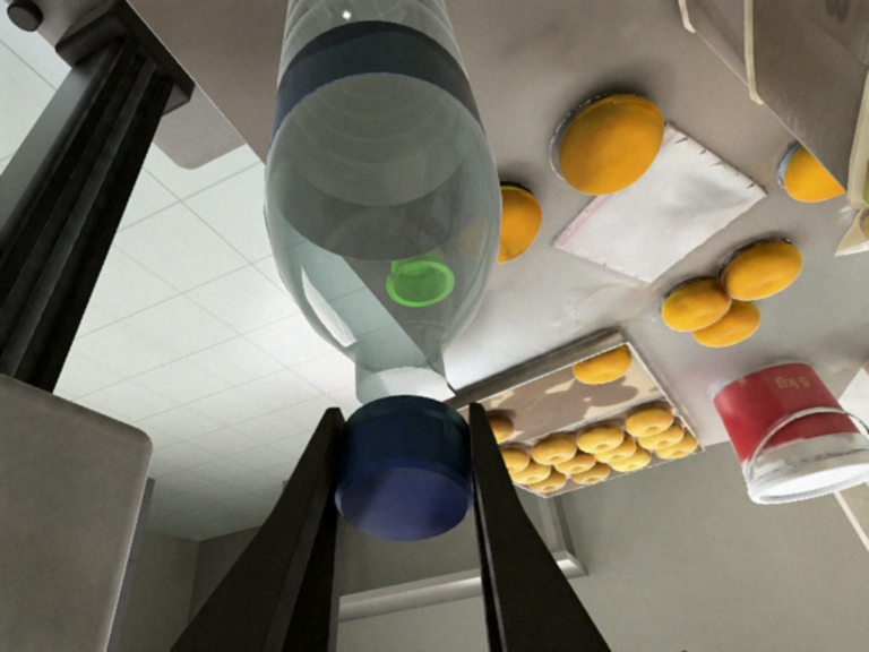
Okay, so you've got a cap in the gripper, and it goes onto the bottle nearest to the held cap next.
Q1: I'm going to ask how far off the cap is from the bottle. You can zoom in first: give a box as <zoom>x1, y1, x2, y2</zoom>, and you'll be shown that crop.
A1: <zoom>300, 330, 510, 540</zoom>
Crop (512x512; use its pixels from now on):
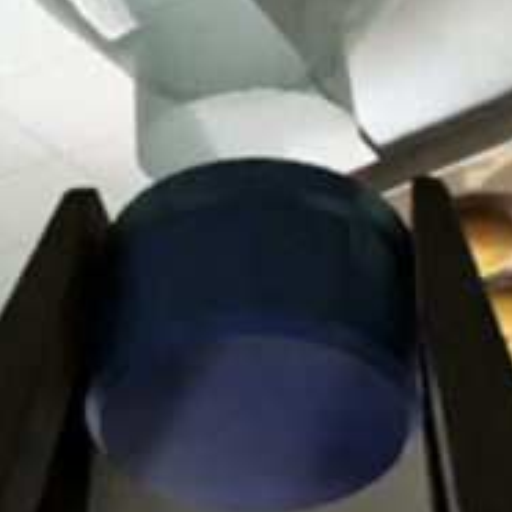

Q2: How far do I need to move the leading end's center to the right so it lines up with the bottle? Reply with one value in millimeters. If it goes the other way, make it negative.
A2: 0

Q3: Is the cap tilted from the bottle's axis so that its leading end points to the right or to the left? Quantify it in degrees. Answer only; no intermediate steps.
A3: right, 6 degrees

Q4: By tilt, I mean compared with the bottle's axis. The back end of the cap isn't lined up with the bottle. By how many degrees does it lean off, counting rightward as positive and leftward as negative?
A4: -6°

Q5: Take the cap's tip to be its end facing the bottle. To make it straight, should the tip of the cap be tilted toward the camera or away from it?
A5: The tip should be tilted 17° toward the camera.

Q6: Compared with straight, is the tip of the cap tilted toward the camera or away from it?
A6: The tip is tilted 17° away from the camera.

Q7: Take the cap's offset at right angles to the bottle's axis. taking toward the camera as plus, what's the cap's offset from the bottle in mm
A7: -4 mm

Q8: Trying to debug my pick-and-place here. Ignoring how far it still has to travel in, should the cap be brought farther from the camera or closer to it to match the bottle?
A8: Closer

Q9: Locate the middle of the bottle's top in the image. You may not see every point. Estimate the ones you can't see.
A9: (248, 149)

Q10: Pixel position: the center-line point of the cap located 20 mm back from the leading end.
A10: (254, 431)

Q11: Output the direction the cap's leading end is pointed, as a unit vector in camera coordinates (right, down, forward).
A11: [-0.02, -0.60, 0.80]

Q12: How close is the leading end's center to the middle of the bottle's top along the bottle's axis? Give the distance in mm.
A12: 13 mm

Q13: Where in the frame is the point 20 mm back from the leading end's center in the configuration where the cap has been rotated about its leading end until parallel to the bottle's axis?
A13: (276, 456)

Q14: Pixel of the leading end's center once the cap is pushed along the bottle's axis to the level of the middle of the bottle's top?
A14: (250, 163)
